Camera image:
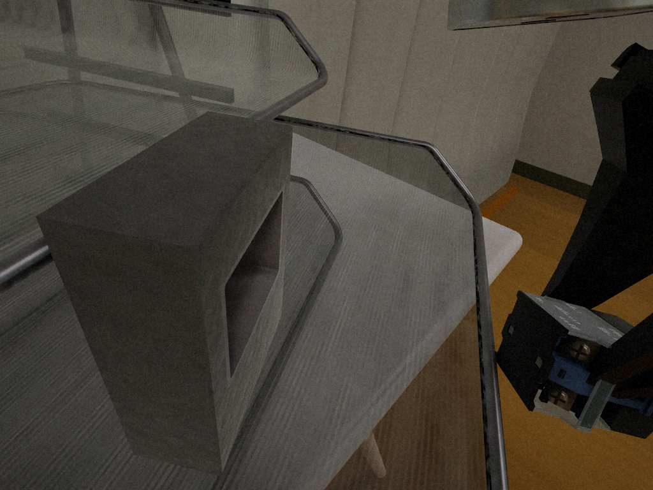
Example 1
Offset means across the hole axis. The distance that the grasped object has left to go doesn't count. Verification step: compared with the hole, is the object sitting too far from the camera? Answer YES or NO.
YES
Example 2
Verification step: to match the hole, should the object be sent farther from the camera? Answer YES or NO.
NO
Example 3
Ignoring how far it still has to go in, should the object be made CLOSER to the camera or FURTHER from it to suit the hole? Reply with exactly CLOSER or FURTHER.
CLOSER
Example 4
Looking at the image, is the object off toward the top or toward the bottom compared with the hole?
It's off toward the bottom of the image.
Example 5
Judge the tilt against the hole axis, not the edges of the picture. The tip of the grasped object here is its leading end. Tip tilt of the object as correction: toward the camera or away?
As correction, the tip should be tilted 3° away from the camera.
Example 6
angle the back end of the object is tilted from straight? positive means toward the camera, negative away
-3°
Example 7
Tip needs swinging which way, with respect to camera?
Away from the camera.
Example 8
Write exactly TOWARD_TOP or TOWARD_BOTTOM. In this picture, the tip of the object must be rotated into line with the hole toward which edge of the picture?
TOWARD_BOTTOM
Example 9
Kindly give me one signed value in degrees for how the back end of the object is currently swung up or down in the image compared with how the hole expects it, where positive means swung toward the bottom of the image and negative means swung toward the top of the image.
+3°
